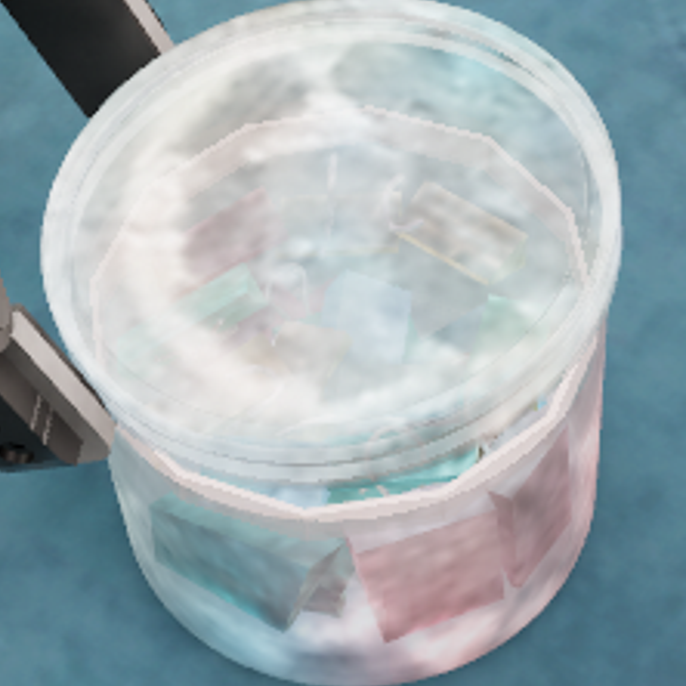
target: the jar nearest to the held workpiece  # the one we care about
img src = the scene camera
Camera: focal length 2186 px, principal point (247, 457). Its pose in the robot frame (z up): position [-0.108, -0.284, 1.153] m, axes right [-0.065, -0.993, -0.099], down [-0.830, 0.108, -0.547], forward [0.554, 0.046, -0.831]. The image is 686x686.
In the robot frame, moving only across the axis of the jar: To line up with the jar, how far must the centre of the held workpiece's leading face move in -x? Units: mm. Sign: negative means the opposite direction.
1.5

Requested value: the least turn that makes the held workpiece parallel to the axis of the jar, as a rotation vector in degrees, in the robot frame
[4, 0, 0]

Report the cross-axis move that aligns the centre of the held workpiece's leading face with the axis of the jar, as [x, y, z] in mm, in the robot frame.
[-1.5, -0.1, 0.0]

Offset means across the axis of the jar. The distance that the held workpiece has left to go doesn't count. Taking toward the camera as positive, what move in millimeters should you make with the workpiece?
1.5 mm

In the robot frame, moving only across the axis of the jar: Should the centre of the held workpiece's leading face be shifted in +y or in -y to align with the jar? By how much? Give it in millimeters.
-y, 0.1 mm

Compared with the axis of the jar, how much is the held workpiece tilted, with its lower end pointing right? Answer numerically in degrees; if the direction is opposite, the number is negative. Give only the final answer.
4.4

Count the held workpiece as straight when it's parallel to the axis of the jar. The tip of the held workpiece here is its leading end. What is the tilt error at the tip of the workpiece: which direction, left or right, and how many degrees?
Right, 4.4°
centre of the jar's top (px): (339, 298)
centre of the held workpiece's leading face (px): (333, 249)
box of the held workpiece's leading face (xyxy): [56, 38, 619, 488]
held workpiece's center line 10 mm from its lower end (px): (325, 213)
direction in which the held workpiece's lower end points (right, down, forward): [0.17, 0.54, 0.82]
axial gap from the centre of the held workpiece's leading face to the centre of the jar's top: 12.5 mm
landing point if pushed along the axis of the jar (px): (338, 291)
